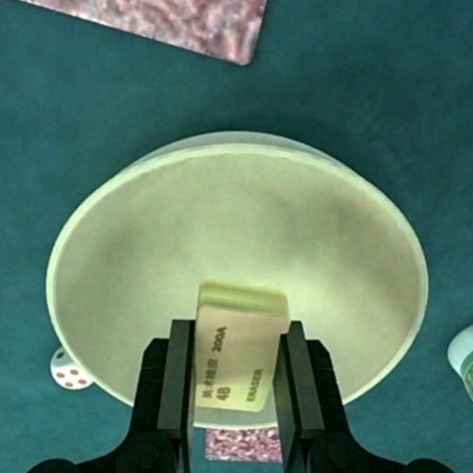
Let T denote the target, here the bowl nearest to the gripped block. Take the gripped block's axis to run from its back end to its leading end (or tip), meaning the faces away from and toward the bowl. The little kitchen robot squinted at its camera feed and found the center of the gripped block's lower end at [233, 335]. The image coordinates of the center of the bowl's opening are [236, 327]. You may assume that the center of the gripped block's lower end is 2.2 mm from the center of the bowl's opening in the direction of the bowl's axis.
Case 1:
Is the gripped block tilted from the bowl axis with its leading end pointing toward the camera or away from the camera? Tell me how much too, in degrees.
away, 1°
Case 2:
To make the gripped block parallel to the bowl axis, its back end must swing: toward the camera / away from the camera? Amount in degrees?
away, 1°
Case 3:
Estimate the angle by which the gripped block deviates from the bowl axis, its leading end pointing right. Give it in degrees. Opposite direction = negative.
-1
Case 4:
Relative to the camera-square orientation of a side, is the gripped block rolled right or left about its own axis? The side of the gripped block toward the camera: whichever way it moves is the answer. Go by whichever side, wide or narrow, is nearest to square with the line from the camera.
right
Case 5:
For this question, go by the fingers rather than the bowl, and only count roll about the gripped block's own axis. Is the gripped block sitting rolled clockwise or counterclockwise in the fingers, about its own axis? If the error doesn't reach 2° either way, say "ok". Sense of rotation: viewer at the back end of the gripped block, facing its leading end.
clockwise
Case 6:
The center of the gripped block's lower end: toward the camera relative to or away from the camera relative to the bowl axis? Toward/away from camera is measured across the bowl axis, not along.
away
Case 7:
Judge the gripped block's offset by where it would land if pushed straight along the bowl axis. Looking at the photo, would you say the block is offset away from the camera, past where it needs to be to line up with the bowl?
Yes
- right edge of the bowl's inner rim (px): [413, 326]
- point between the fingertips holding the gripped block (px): [236, 358]
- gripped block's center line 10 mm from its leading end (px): [234, 358]
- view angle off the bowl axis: 44°
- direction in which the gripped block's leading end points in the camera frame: [-0.01, -0.64, 0.77]
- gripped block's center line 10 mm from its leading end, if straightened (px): [233, 359]
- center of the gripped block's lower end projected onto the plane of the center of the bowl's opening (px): [233, 330]
